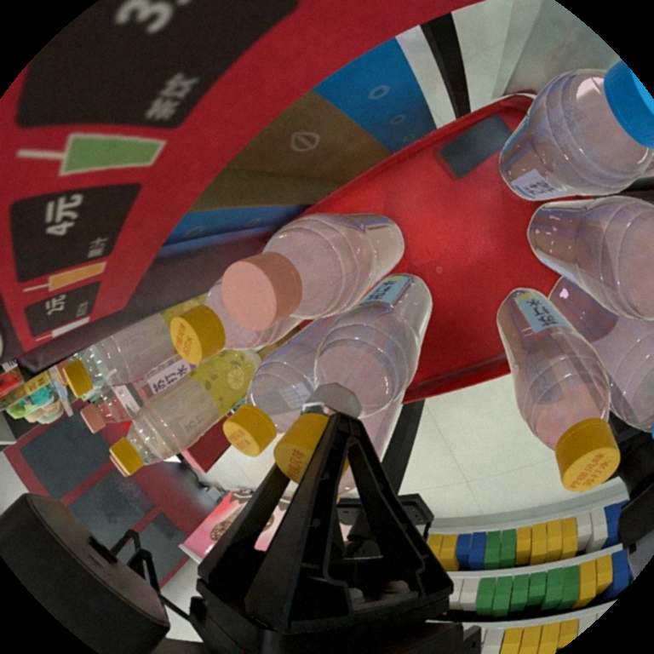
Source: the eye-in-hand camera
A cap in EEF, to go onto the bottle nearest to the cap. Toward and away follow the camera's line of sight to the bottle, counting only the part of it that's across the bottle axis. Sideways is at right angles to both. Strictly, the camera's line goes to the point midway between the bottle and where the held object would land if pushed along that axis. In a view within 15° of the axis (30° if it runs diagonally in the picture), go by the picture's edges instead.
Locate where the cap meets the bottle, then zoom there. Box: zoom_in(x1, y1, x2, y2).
zoom_in(270, 360, 390, 480)
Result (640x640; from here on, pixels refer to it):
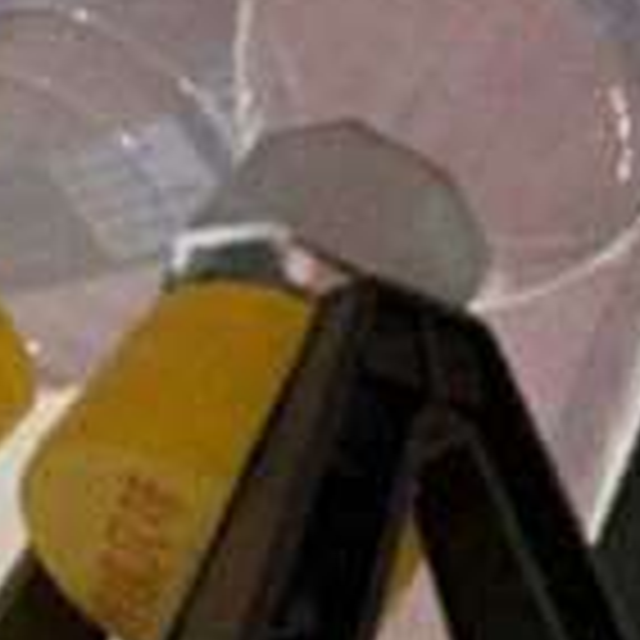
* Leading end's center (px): (288, 428)
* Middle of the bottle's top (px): (287, 339)
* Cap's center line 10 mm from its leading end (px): (231, 509)
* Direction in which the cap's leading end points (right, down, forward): [0.44, -0.36, 0.82]
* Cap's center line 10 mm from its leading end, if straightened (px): (233, 510)
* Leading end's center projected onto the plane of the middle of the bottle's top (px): (315, 387)
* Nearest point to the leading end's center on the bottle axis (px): (258, 381)

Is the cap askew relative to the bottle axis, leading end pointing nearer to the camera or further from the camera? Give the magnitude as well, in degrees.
Further, 1 deg

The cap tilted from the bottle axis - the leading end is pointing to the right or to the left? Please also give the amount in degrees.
Right, 1 deg

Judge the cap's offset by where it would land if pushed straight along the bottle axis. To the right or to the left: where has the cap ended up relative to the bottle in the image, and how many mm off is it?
To the right, 4.3 mm

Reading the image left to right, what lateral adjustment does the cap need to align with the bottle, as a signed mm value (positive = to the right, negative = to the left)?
-4.3 mm

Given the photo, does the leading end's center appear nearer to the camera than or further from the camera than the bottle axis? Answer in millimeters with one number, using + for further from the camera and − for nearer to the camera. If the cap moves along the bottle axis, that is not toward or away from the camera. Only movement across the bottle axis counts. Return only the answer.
3.4

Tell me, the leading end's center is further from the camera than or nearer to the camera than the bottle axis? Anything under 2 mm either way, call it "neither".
Further
